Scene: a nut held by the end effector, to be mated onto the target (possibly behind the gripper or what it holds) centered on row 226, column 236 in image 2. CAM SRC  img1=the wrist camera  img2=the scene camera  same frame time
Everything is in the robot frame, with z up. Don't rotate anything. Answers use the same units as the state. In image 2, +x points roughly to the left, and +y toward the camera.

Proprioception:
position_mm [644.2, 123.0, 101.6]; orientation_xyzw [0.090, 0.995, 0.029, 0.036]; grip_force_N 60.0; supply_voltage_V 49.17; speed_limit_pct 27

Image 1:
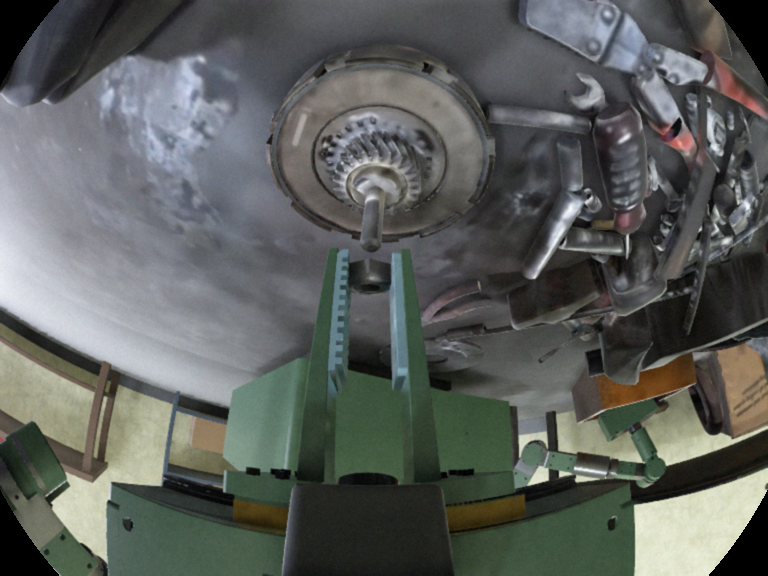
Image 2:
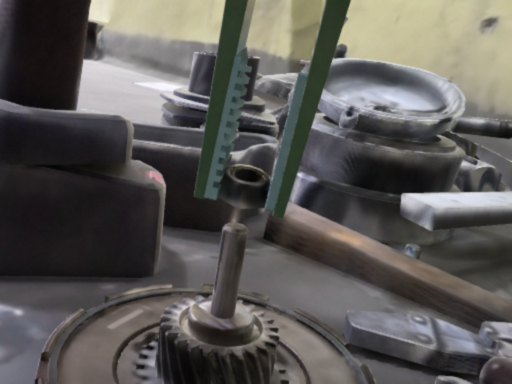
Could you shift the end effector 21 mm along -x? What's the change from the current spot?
[-21.0, 0.0, 0.0]
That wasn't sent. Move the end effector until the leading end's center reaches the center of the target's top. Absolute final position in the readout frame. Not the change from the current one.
[644.8, 123.4, 90.4]
